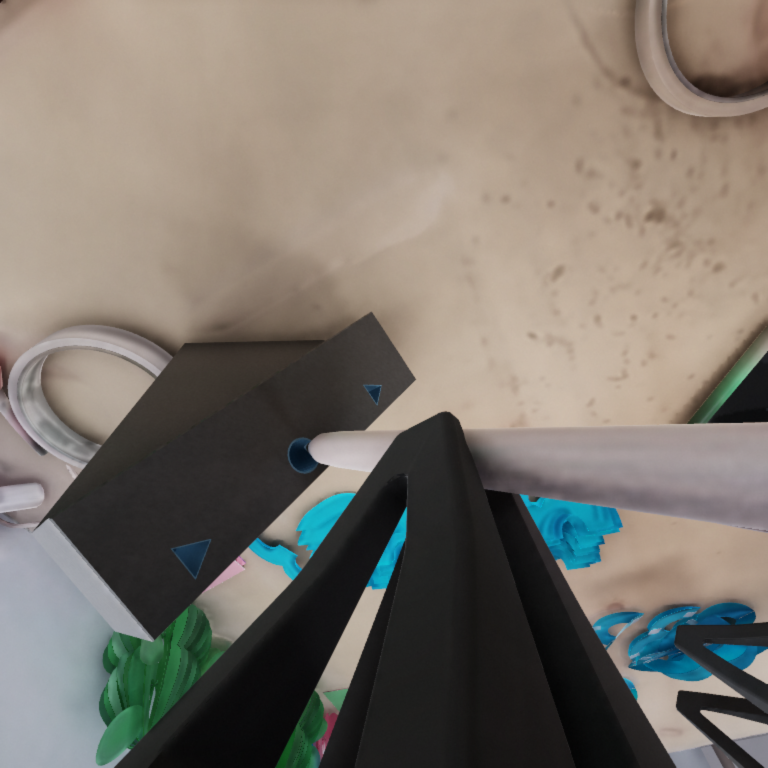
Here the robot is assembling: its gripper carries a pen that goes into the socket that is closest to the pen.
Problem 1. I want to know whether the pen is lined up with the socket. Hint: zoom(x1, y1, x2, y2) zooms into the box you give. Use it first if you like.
zoom(250, 350, 390, 490)
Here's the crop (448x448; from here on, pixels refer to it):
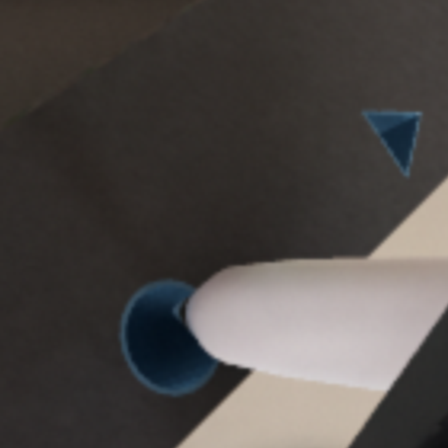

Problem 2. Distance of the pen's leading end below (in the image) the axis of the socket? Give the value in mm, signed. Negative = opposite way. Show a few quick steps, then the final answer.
Leading end at (178, 310), socket at (172, 336)
Gap along the axis ≈ 1.8 mm
Pushed straight in, it lands at (169, 314)
Its miss has a component of 21.9 px toward the top of the picture
Scale that way ≈ 9.06 px/mm
Offset = 21.9 / 9.06 = 2.4 mm
Answer: -2.4

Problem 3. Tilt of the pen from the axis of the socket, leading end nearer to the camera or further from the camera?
Further

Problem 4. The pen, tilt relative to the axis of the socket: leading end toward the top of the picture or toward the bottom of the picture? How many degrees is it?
9° up

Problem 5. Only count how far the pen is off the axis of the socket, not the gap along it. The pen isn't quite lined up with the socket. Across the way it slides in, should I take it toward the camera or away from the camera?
toward

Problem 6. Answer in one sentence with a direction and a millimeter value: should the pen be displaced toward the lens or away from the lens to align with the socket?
It should be displaced 0.7 mm toward the lens.
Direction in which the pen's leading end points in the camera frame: [-0.52, 0.10, 0.85]
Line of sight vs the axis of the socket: 34°
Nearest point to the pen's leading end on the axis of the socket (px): (181, 333)
